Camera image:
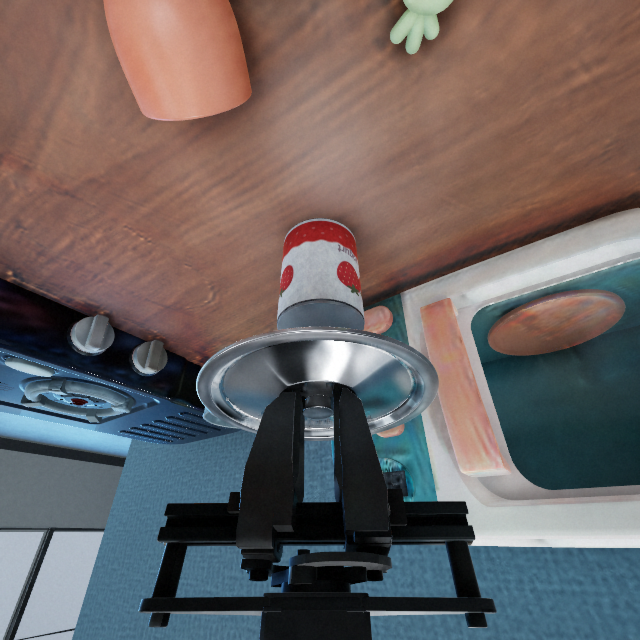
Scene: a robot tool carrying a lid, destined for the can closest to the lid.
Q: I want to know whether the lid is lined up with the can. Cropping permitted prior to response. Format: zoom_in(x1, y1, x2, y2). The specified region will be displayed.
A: zoom_in(180, 190, 540, 550)
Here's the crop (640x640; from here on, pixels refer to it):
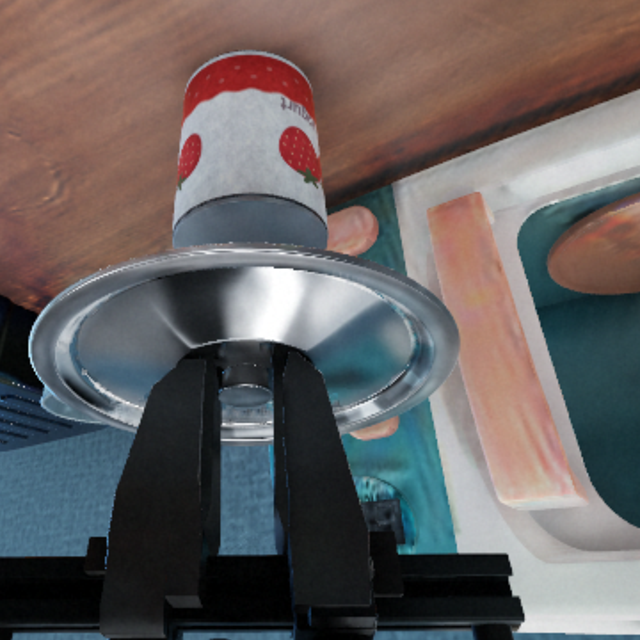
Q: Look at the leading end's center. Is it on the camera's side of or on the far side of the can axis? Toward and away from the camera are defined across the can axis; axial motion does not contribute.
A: camera's side
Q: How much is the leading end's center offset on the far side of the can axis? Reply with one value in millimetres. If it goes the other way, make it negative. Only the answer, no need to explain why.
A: -7.0
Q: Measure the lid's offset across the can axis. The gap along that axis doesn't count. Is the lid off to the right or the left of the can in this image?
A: The left
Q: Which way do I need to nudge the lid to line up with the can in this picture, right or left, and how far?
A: Right, 1.6 mm
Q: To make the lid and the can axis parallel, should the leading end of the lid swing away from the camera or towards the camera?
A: towards
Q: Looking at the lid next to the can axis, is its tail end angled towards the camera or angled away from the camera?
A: towards
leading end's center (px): (245, 359)
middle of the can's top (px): (250, 247)
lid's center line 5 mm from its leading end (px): (245, 379)
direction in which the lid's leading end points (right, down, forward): [-0.01, -0.77, 0.63]
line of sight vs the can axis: 58°
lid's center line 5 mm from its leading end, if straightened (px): (245, 379)
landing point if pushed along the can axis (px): (244, 234)
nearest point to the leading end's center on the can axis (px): (251, 369)
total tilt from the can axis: 6°
